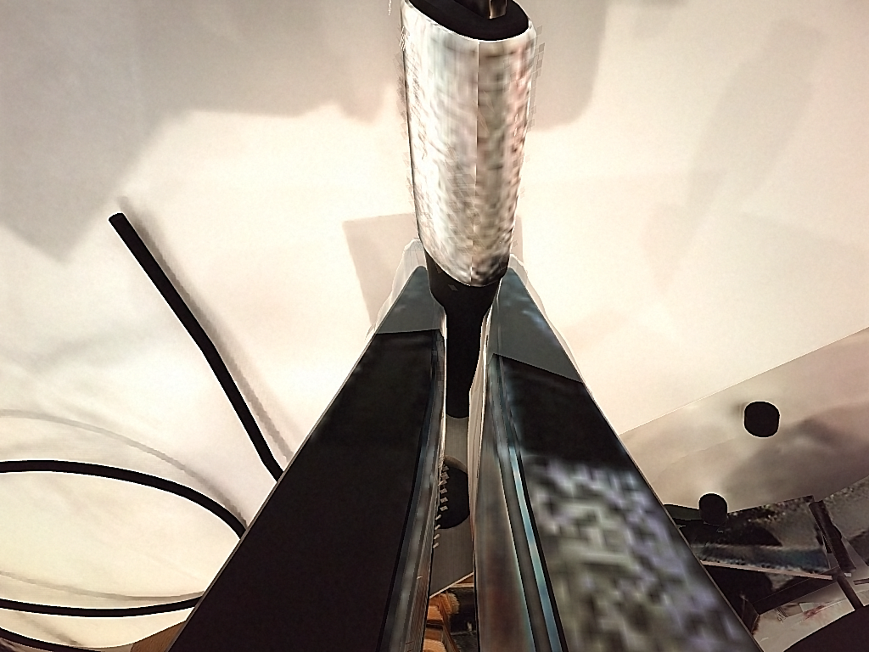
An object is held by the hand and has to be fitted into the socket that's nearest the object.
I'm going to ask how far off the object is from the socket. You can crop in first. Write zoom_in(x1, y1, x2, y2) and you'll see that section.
zoom_in(260, 130, 720, 590)
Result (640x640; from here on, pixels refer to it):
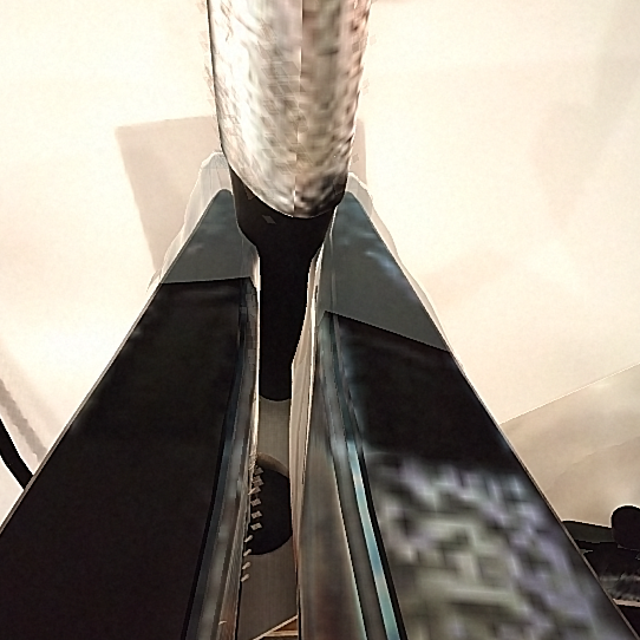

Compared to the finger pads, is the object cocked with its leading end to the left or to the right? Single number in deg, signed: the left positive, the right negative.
-2.3

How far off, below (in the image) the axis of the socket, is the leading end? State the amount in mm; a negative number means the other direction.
-8.0

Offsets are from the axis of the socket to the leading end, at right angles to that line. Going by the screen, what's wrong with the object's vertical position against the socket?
It's high

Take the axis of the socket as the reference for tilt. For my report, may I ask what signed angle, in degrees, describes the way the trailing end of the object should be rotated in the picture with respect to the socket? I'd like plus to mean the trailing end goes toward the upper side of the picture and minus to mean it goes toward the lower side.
-17.4°

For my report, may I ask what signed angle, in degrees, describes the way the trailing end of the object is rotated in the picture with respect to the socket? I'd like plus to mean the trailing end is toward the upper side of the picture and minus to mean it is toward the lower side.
+17.4°

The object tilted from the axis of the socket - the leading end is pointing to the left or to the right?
Left

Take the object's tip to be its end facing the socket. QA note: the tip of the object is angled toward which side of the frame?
Left

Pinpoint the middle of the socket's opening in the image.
(251, 501)

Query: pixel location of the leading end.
(277, 380)

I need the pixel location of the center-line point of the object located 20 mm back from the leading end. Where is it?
(279, 218)

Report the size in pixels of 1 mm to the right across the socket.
9.4

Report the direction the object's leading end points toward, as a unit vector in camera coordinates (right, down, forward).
[0.03, 0.64, 0.77]

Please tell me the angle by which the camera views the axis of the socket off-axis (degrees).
8.4°

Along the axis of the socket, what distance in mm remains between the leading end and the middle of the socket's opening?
Unclear when looking along the axis: roughly 12 to 23 mm. A look from the side would help.

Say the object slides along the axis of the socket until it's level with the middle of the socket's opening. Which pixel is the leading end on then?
(290, 425)

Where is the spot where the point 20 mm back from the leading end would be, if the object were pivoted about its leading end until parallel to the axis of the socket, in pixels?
(253, 299)

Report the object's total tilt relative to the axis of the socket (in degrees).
18.1°
